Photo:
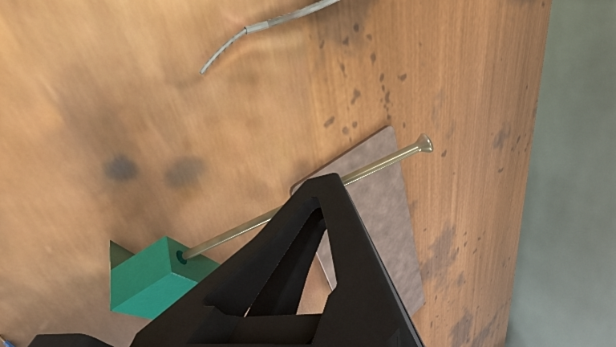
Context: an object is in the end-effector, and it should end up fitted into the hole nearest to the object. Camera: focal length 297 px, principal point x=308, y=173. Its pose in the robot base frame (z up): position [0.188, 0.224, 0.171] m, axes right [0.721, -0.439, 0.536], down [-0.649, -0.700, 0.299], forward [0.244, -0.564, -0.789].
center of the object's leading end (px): x=184, y=256
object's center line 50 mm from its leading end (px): x=282, y=210
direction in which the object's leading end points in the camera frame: [-0.89, 0.43, 0.17]
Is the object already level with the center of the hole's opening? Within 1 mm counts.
yes
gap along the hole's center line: 0 mm
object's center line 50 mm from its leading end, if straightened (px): x=280, y=196
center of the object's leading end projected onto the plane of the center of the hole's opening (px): x=183, y=256
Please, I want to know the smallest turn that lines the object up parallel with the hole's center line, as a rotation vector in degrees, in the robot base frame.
[0, 12, 0]
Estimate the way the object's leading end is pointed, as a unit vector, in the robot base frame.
[-0.88, -0.01, -0.48]
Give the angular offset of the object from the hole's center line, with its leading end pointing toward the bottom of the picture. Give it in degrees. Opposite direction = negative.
-6
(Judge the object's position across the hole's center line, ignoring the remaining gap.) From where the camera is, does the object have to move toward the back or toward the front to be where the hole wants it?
front
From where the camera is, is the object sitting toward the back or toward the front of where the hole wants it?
back
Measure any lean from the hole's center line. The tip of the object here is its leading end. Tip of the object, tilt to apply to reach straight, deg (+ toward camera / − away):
10°
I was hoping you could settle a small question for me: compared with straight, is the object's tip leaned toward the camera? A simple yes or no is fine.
No
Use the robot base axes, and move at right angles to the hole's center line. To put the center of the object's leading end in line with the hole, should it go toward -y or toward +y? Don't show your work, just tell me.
+y
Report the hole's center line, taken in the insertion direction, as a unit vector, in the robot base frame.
[-0.96, 0.00, -0.30]
